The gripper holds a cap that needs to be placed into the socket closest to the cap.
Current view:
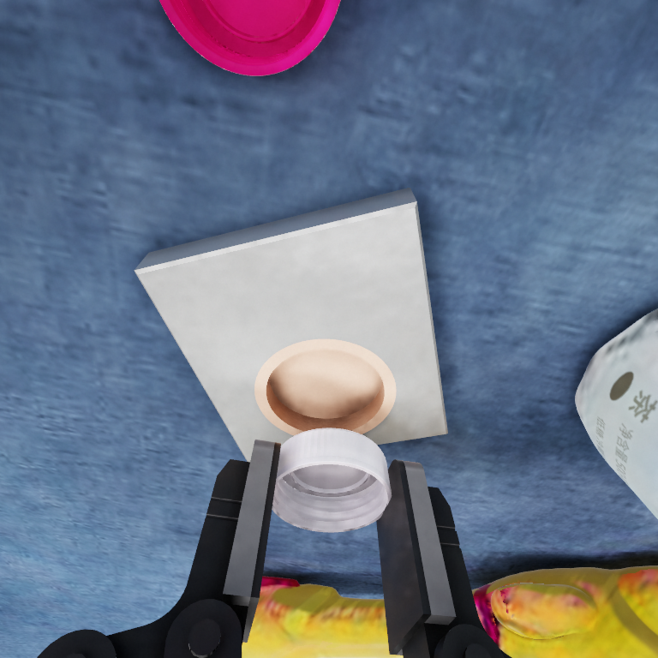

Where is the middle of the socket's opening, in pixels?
(325, 395)
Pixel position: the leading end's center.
(329, 463)
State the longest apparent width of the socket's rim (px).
118 px
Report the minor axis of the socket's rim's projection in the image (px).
85 px
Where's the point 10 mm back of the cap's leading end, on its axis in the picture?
(329, 495)
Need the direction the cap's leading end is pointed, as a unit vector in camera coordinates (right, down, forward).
[0.01, -0.59, 0.81]
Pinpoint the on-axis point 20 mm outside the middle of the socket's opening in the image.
(324, 448)
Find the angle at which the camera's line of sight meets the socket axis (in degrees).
44.8 deg
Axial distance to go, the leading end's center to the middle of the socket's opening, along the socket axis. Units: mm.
18 mm
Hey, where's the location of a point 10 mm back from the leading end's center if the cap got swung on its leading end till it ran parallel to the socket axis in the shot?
(329, 495)
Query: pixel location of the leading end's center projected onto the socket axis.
(324, 442)
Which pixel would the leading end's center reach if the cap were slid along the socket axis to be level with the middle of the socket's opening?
(330, 415)
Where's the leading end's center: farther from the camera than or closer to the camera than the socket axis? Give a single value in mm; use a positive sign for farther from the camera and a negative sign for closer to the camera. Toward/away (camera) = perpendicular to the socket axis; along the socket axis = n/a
9
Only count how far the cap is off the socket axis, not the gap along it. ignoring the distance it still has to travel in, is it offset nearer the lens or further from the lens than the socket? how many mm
further from the lens, 9 mm
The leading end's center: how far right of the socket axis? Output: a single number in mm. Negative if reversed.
2
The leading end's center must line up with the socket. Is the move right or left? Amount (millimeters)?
Left, 2 mm
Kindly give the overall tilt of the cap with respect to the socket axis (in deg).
0.3 deg
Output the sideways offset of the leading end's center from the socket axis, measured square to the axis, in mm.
9 mm
